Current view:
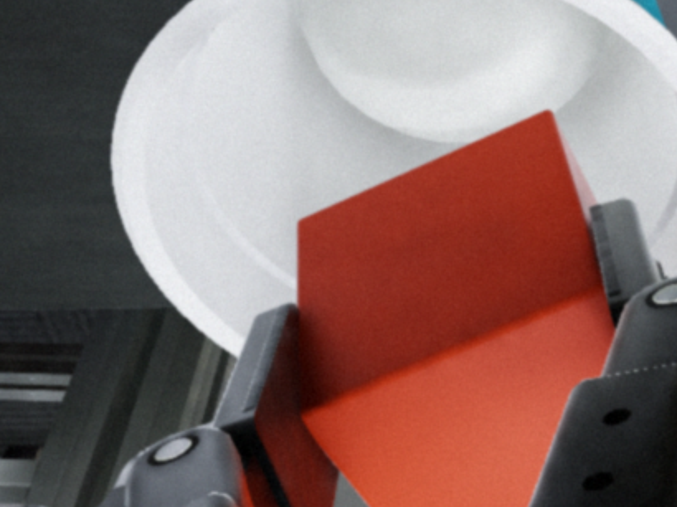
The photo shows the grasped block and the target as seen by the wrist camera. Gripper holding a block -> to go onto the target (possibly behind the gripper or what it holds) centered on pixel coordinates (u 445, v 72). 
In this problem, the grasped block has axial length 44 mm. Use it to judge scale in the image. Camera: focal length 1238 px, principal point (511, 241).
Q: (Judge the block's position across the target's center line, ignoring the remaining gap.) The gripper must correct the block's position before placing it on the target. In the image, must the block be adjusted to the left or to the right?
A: To the left
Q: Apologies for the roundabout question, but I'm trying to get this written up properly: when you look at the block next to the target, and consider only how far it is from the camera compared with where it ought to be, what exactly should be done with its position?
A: Move it closer to the camera
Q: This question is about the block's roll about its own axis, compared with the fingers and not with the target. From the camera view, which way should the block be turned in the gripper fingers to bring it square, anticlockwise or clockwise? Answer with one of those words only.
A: clockwise
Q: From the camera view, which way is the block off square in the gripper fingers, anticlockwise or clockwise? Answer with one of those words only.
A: anticlockwise
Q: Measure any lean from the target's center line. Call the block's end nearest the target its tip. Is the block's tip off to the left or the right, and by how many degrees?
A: The left, 9°
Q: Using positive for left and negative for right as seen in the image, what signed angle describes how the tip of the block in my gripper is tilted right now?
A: 9°
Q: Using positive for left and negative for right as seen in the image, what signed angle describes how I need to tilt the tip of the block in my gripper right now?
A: -9°
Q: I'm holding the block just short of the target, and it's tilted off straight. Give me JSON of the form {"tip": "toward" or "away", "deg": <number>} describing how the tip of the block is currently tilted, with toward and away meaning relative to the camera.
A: {"tip": "away", "deg": 6}
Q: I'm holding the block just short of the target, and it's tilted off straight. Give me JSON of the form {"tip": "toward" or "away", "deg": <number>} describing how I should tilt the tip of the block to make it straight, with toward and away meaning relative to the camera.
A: {"tip": "toward", "deg": 6}
